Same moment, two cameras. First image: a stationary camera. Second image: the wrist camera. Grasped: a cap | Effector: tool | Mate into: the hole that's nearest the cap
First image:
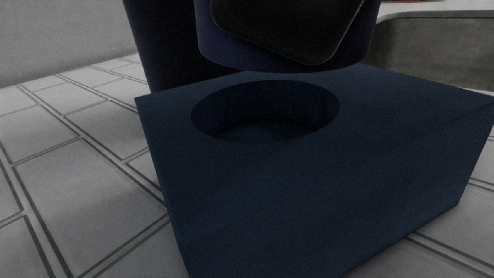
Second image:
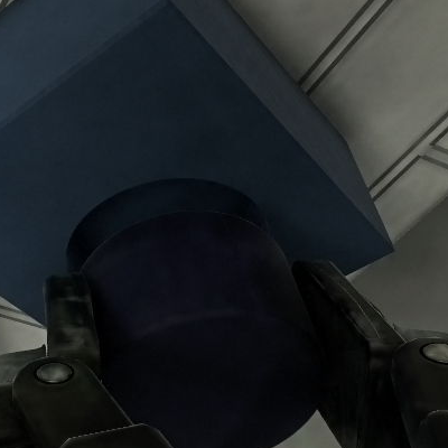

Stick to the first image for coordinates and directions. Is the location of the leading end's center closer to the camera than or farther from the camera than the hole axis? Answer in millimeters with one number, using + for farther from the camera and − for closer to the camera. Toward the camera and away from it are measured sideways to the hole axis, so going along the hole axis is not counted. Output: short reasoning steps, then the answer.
The first image: leading end at (280, 48), hole at (263, 104)
The second image: leading end at (178, 292), hole at (166, 253)
Let g be the gap along the axis, d the offset away from the first image's camera, and s the offset to the right in the first image
s ≈ 5.6 mm
In the first image it looks 14.1 mm out along the axis: 0.92 g + 0.4 d - 0.02 s = 14.1
In the second image it looks 0.8 mm across the axis (right is positive): -1.0 d + 0.04 s = 0.8
Solving: g = 15.7 mm, d = -0.6 mm
So: -0.6
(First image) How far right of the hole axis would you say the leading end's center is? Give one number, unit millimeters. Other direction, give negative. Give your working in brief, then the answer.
Leading end at (280, 48), hole at (263, 104)
Gap along the axis ≈ 15.8 mm
Pushed straight in, it lands at (282, 103)
Its miss has a component of 19.0 px right
Scale that way ≈ 3.39 px/mm
Offset = 19.0 / 3.39 = 5.6 mm
So: 5.6
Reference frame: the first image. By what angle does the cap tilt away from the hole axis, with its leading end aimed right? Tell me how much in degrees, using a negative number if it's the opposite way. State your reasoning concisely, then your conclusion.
Leading end at (280, 48)
10 mm back along its center line: (283, 5)
If it were straight, that would be at (279, 5)
The difference has a component of 4.0 px right
At about 4.18 px/mm, that's 4.0 / 4.18 = 1.0 mm
Its rear end leans asin(1.0 / 10) = 6° that way, so its leading end points left
So: -6
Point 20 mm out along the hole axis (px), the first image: (258, 32)
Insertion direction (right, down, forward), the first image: [0.10, 0.85, 0.52]
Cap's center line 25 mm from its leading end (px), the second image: (202, 389)
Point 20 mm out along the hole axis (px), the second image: (181, 326)
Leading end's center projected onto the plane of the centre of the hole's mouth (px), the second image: (166, 235)
